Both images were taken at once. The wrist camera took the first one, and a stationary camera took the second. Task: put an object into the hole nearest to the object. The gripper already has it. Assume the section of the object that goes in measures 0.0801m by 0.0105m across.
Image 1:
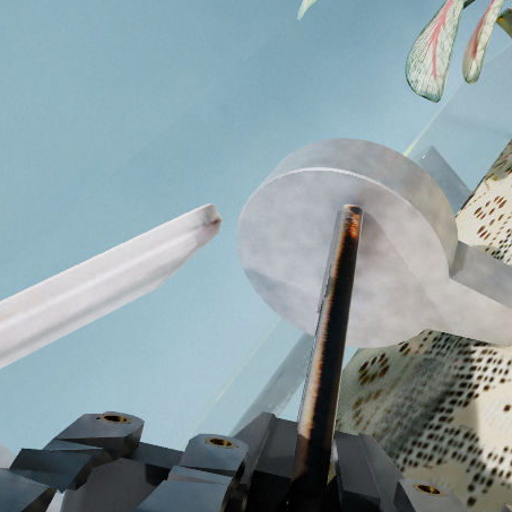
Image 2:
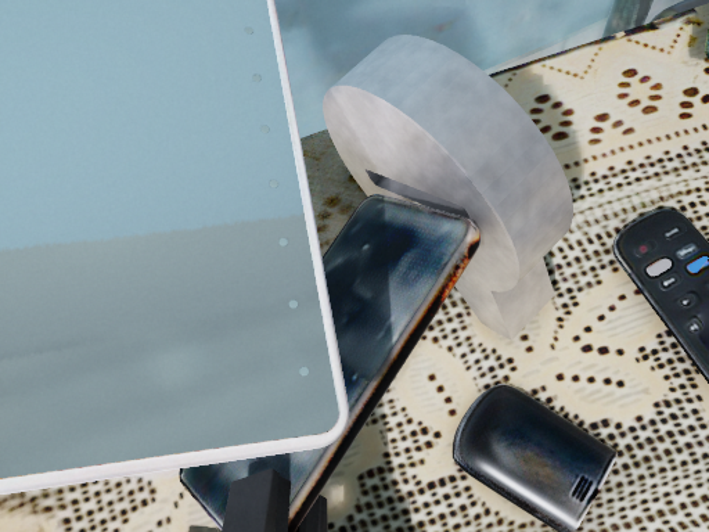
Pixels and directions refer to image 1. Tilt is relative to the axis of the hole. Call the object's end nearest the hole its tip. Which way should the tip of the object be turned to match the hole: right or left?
Right

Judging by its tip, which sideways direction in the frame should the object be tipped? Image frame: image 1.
Right

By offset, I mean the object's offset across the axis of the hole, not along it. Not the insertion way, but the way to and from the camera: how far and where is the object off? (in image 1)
11 mm too close to the camera

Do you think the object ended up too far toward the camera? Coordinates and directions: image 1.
Yes

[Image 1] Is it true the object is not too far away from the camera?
Yes

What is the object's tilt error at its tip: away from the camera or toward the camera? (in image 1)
The tip is off by 7° away from the camera.

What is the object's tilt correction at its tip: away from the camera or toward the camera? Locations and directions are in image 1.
The tip needs 7° toward the camera.

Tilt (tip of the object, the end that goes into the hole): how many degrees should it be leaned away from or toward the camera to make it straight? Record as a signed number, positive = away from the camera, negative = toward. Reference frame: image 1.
-7°
